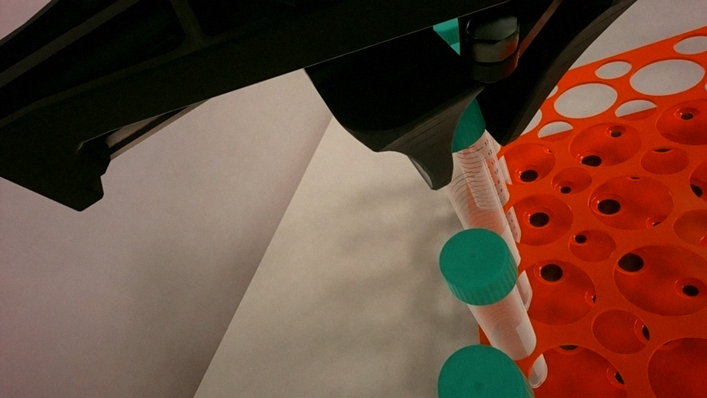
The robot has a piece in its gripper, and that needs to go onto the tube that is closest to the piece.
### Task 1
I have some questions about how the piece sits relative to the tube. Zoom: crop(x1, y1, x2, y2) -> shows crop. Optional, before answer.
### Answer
crop(420, 110, 540, 230)
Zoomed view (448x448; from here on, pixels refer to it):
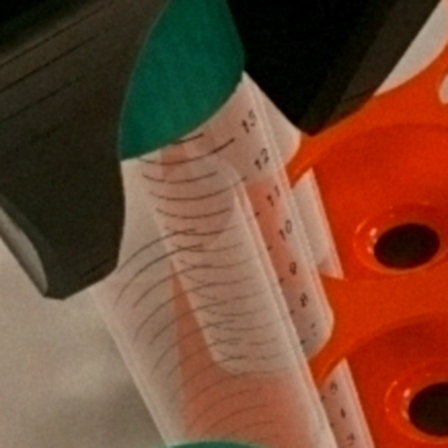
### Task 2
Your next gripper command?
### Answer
Tilt the piece's tail end 2° left and 5° towards the camera, pivoting on its leading end. Move the piece 2.0 mm left and 4.3 mm towards the camera. Then push it straight on.
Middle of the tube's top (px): [153, 213]
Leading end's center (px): [125, 89]
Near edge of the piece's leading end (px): [153, 153]
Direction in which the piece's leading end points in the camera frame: [0.42, 0.69, 0.59]
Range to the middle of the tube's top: 14.5 cm
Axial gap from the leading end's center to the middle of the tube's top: 11.6 mm
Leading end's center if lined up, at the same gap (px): [116, 126]
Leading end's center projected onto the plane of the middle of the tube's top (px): [161, 177]
